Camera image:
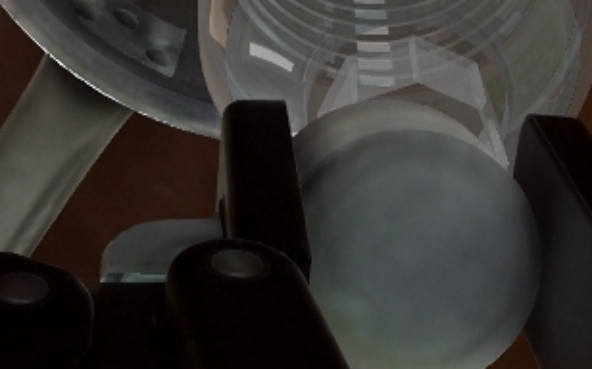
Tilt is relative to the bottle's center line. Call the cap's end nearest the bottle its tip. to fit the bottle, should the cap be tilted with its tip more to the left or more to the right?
right

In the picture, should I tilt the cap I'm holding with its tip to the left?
No

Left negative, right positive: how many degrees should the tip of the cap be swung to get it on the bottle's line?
8.5°

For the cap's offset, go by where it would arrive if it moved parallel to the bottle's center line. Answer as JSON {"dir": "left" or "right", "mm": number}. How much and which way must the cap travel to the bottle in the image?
{"dir": "right", "mm": 4}

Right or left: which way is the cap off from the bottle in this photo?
It's off to the left.

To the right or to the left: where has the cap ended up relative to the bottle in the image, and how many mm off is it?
To the left, 4 mm

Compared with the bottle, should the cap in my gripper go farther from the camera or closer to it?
It should go farther from the camera.

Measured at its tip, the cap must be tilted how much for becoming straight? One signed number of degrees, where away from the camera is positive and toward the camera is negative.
-12.6°

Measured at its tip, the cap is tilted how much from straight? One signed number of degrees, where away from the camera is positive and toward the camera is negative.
+12.6°

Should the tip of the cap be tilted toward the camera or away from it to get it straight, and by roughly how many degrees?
Toward the camera, 12.6°
